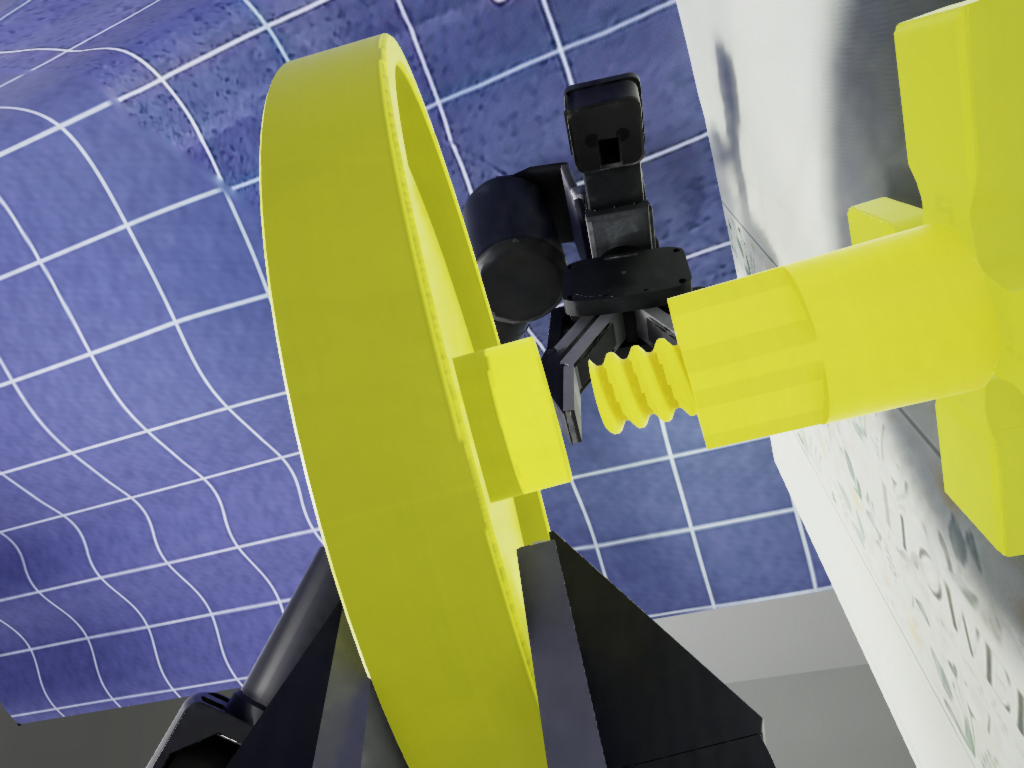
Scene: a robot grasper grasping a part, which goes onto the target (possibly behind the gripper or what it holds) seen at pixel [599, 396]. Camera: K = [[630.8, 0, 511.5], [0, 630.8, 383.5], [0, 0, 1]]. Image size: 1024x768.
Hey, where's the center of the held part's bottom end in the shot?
(553, 408)
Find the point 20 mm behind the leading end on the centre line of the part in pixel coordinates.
(483, 426)
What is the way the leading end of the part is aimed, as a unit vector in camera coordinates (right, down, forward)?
[0.96, -0.26, -0.04]
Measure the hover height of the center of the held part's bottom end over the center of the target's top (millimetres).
13.1
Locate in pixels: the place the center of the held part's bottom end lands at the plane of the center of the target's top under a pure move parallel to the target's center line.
(599, 396)
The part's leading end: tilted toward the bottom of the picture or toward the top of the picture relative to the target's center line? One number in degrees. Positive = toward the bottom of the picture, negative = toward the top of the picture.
-1
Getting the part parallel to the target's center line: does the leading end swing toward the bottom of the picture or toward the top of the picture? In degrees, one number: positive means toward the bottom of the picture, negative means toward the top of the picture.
1
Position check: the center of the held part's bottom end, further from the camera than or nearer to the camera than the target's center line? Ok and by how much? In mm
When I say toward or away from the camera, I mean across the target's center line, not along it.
Unclear from this view: somewhere between 7.0 mm nearer and 3.0 mm further. A closer look or another angle would help.
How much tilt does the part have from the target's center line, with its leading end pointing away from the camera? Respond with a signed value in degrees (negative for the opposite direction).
12
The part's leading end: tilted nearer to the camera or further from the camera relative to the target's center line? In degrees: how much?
12° further
